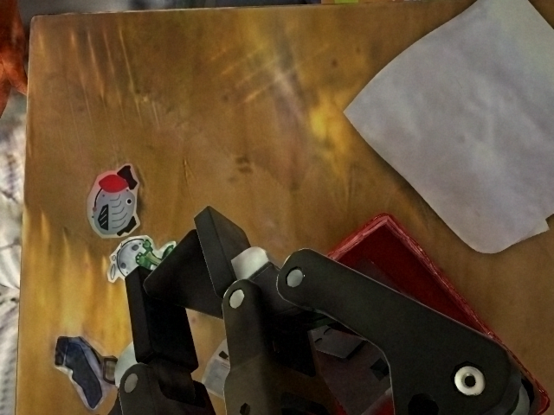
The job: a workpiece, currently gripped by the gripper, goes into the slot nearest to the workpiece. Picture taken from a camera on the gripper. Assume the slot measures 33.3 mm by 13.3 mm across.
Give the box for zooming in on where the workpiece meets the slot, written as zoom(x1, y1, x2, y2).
zoom(310, 290, 410, 390)
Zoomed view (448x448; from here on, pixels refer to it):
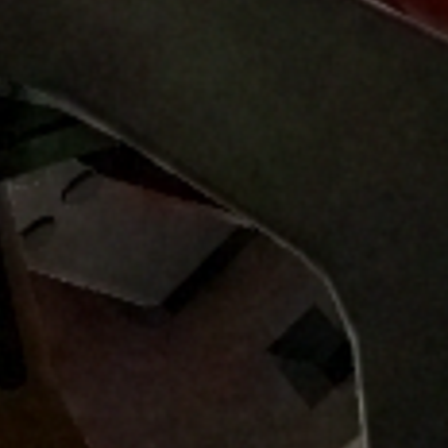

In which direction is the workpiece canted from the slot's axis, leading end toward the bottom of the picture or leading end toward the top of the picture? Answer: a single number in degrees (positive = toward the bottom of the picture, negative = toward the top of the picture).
0

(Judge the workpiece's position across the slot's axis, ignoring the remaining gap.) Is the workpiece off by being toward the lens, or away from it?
Toward the lens, 2.8 mm.

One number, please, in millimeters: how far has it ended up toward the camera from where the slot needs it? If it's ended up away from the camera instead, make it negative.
+2.8 mm

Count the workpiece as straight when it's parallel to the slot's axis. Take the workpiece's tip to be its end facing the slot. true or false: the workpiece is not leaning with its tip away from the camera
true

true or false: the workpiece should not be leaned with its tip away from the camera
false

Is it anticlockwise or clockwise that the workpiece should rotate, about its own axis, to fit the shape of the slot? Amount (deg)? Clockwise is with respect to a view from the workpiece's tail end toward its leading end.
1° clockwise

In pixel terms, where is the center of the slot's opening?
(201, 221)

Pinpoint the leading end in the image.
(209, 222)

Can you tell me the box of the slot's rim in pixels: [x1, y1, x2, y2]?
[97, 114, 308, 329]

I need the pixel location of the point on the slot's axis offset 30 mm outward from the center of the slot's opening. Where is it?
(117, 187)

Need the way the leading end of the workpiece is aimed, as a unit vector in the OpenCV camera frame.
[0.51, 0.38, 0.77]

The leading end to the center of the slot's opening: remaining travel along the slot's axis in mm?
4.2 mm

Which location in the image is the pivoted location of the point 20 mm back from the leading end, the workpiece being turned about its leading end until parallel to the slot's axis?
(154, 200)

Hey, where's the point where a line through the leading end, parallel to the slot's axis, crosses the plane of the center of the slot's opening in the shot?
(220, 226)
